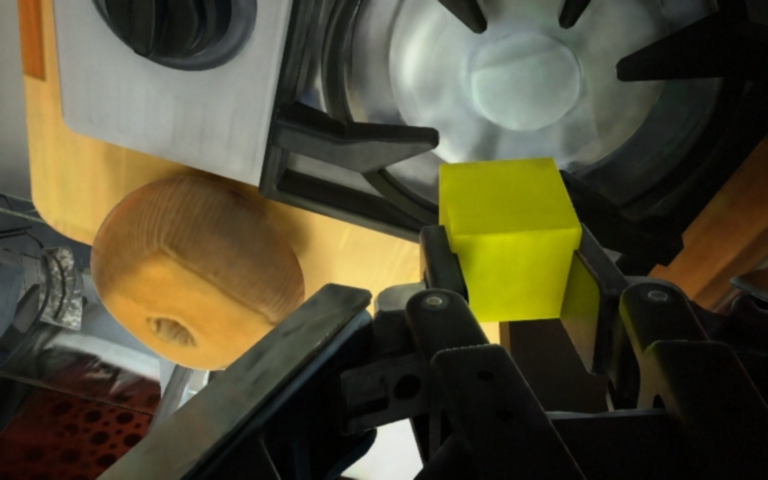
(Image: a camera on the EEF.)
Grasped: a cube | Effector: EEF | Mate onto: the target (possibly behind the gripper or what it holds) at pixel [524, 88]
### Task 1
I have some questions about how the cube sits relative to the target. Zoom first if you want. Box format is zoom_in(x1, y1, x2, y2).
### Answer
zoom_in(310, 0, 700, 390)
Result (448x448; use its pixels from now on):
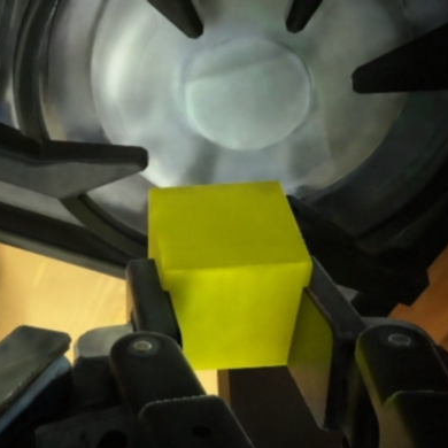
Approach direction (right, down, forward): [0.13, -0.69, 0.72]
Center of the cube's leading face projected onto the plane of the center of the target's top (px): (211, 159)
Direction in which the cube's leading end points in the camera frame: [-0.04, -0.66, 0.75]
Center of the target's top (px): (246, 101)

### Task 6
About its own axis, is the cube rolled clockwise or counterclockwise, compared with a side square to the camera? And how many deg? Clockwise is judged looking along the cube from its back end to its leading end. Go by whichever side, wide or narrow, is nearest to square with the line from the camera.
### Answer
14° clockwise
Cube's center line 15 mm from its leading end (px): (221, 276)

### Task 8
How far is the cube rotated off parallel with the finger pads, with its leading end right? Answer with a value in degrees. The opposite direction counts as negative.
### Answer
0
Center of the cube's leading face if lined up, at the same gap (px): (249, 175)

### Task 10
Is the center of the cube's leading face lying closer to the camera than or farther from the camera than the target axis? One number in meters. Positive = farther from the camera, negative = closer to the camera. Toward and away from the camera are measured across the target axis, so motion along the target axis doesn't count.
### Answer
0.0167

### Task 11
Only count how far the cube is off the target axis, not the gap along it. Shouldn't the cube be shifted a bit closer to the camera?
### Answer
Yes

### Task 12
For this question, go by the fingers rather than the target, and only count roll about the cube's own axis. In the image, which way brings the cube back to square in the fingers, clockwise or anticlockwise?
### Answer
clockwise

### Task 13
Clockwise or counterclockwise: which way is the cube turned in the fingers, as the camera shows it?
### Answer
counterclockwise
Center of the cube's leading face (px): (210, 234)
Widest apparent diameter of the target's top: 123 px
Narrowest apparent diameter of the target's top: 104 px

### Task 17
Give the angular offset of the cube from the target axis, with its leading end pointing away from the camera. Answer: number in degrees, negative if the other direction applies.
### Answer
1

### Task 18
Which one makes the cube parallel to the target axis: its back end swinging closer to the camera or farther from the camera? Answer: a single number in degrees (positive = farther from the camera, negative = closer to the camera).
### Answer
1
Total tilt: 10°
